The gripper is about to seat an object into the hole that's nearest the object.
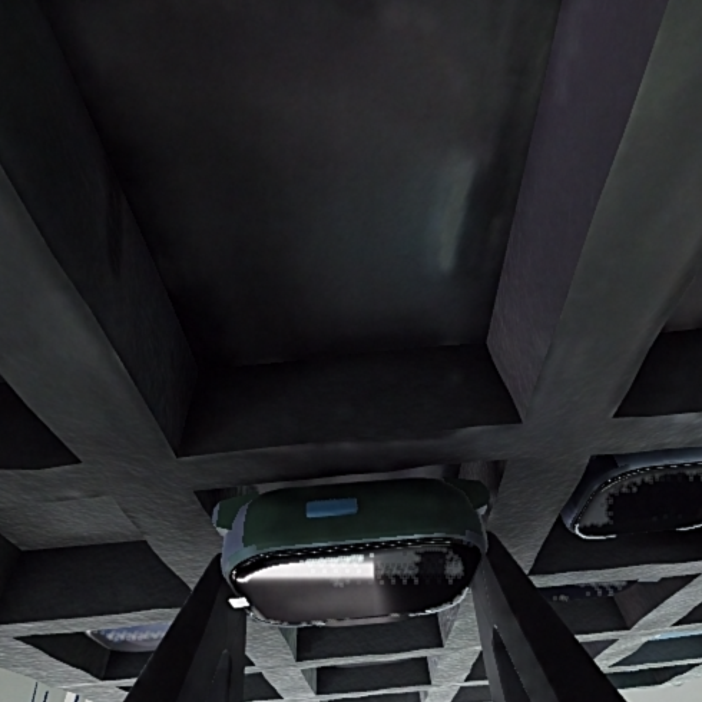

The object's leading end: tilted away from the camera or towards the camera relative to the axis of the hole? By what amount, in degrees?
towards, 1°

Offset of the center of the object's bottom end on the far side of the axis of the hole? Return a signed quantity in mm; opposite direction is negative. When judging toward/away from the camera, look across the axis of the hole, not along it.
-16

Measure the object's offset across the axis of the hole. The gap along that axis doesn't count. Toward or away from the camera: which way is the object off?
Toward the camera

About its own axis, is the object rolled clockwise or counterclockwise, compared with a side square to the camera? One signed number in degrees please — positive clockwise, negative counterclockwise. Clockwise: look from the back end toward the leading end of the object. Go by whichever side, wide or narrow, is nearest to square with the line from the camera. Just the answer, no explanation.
1

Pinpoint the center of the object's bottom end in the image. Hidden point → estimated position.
[352, 517]

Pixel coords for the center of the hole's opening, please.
[359, 543]

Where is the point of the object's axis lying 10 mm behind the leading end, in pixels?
[356, 567]

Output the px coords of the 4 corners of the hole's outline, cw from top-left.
[189, 487], [509, 456], [469, 580], [259, 600]

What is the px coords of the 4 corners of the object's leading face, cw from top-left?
[239, 483], [459, 466], [438, 543], [268, 557]

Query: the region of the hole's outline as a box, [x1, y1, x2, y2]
[189, 456, 509, 600]

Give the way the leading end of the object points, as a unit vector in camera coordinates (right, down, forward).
[-0.08, -0.72, 0.69]

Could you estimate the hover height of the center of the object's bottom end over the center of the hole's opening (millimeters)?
2 mm

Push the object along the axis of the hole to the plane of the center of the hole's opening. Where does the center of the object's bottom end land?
[352, 509]

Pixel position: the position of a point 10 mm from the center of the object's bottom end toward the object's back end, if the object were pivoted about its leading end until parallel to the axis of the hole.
[356, 567]

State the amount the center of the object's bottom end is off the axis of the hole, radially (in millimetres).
16 mm
